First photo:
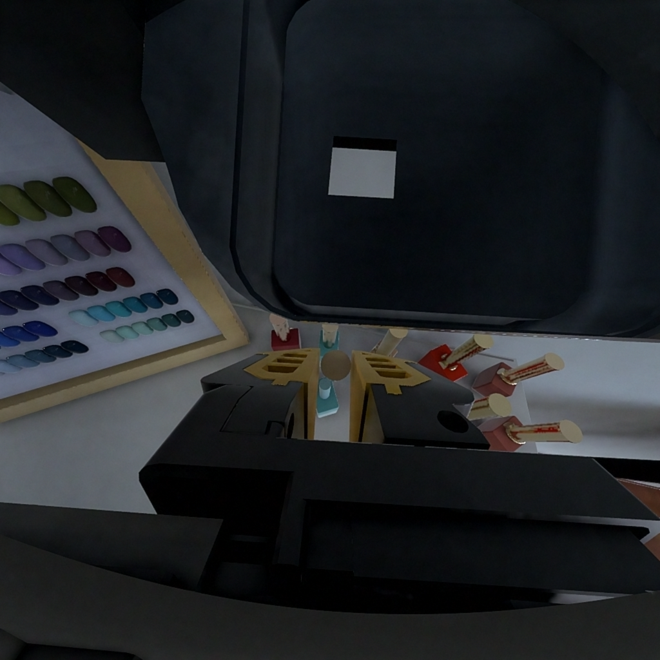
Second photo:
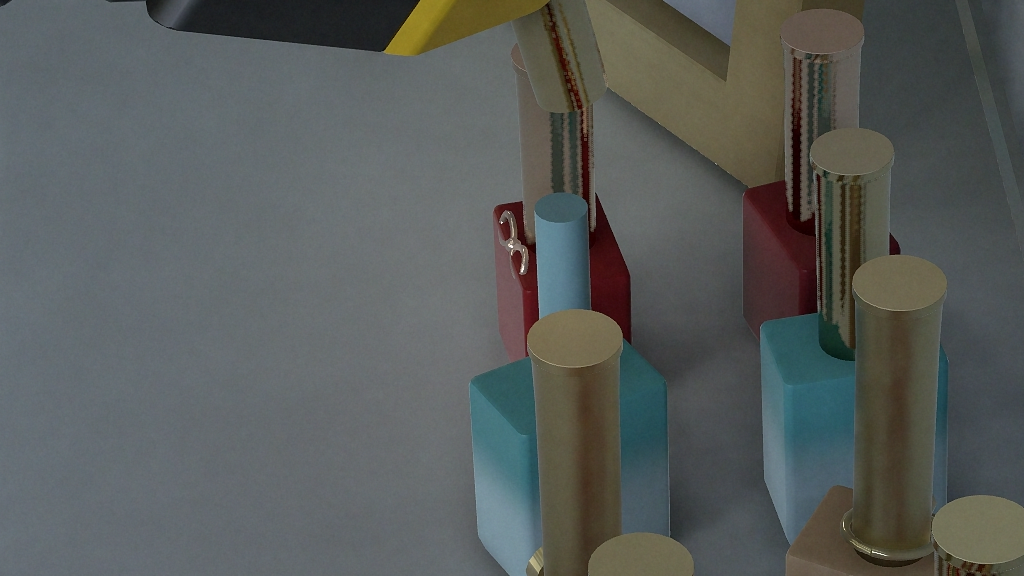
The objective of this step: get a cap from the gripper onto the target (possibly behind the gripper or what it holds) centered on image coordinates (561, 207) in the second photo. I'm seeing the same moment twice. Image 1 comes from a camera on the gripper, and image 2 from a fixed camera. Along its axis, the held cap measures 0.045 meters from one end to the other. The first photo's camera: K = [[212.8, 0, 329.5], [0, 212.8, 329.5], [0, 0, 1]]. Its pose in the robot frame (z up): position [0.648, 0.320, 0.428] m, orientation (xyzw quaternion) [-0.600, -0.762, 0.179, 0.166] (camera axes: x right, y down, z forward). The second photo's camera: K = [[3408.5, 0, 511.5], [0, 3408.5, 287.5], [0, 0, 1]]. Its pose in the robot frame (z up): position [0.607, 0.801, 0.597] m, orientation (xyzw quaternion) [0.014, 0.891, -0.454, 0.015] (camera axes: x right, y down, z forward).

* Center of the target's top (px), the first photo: [325, 384]
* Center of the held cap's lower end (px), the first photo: [333, 372]
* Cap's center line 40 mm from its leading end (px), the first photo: [335, 365]
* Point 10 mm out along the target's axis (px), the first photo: [325, 380]
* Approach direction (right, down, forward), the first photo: [-0.04, 0.47, 0.88]
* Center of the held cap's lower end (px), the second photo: [572, 90]
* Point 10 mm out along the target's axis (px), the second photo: [559, 159]
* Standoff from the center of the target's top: 27 mm
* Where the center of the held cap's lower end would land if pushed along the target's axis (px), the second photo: [576, 222]
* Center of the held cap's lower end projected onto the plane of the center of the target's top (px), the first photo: [331, 382]

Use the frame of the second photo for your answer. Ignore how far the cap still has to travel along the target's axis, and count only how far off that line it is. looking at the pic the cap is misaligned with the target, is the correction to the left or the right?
to the left

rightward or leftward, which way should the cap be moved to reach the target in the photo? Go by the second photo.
leftward

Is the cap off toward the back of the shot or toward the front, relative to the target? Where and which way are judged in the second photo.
Toward the front

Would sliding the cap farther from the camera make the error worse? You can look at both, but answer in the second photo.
No

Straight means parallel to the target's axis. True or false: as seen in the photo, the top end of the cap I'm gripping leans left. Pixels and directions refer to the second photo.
True

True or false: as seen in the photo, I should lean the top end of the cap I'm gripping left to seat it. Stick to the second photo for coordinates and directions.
False
